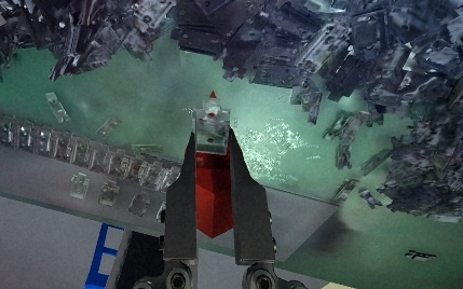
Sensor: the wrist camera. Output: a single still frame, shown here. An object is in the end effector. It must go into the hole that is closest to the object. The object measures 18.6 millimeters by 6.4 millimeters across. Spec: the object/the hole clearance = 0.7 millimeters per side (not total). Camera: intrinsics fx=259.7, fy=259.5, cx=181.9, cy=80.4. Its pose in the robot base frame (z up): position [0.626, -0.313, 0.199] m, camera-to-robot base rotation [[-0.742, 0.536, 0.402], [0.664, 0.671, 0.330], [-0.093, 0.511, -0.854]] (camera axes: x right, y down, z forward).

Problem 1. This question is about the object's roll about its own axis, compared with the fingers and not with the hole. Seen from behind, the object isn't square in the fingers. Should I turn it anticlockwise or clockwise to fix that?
anticlockwise
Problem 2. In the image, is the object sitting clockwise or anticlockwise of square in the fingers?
clockwise
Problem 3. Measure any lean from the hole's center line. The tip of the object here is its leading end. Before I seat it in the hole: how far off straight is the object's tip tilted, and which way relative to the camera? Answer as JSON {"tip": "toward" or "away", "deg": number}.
{"tip": "away", "deg": 10}
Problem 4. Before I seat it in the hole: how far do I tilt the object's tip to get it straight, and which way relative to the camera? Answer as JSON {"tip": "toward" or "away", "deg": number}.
{"tip": "toward", "deg": 10}
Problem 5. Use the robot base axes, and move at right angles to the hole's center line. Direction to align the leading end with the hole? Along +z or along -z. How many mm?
+z, 2.9 mm
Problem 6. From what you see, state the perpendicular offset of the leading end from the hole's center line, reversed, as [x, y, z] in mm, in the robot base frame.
[-1.8, 1.5, 2.9]
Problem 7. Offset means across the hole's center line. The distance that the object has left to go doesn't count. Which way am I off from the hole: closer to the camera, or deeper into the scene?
Deeper into the scene.
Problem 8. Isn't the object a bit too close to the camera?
No
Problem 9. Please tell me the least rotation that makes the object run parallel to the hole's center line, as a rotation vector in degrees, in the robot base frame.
[8, -6, -1]
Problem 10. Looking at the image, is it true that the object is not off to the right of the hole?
Yes
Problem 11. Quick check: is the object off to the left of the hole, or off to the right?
It's off to the left.
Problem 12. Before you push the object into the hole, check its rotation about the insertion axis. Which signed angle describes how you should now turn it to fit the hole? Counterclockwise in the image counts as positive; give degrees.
+5°
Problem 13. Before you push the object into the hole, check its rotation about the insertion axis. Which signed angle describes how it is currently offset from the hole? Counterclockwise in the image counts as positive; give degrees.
-5°
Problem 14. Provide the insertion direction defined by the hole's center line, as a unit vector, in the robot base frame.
[0.64, 0.76, 0.00]
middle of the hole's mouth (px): [213, 163]
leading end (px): [210, 148]
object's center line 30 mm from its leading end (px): [211, 113]
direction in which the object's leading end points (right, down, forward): [0.05, 0.76, 0.65]
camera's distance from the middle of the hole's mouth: 15.9 cm
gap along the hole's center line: 8.9 mm
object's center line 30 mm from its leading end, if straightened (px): [211, 106]
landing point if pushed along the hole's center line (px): [209, 159]
